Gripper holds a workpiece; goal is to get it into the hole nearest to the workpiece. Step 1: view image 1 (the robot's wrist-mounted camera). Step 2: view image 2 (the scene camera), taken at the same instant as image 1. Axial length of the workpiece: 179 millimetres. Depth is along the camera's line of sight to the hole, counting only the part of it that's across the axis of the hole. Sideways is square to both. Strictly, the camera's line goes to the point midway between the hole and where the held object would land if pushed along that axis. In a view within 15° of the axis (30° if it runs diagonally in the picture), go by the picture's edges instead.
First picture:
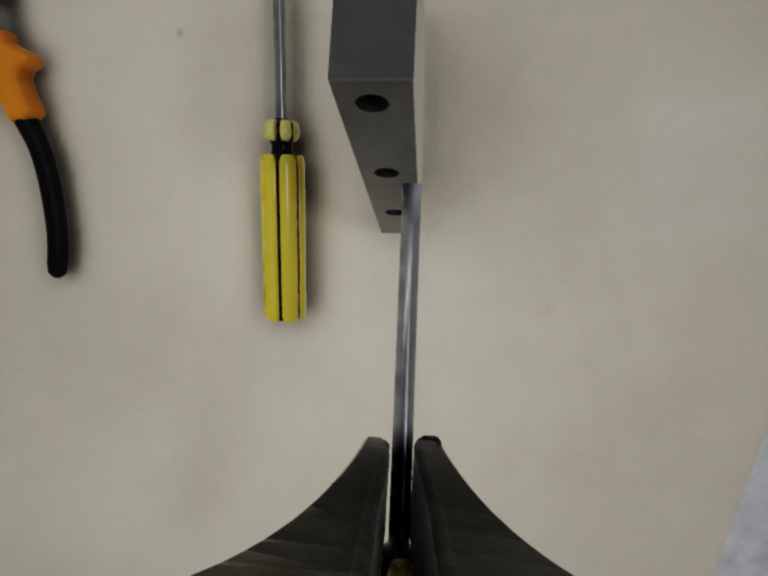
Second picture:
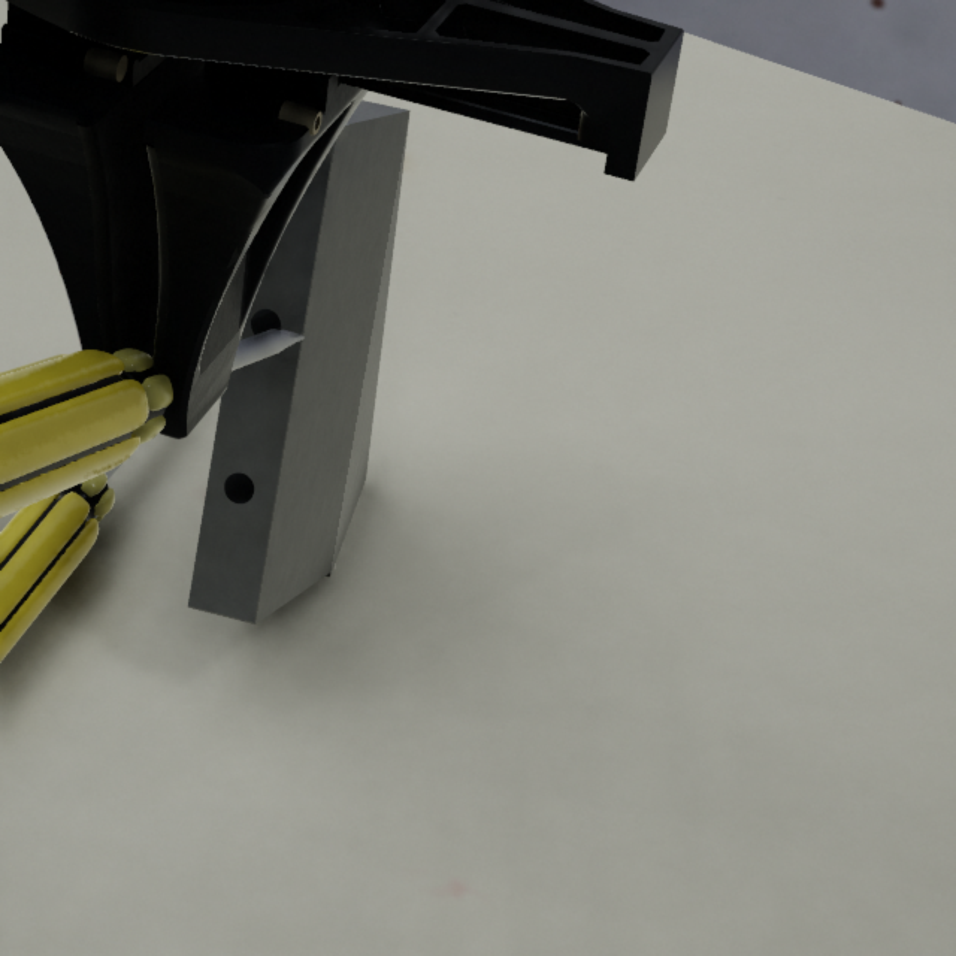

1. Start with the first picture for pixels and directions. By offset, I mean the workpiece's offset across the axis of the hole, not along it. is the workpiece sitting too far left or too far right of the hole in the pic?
too far right
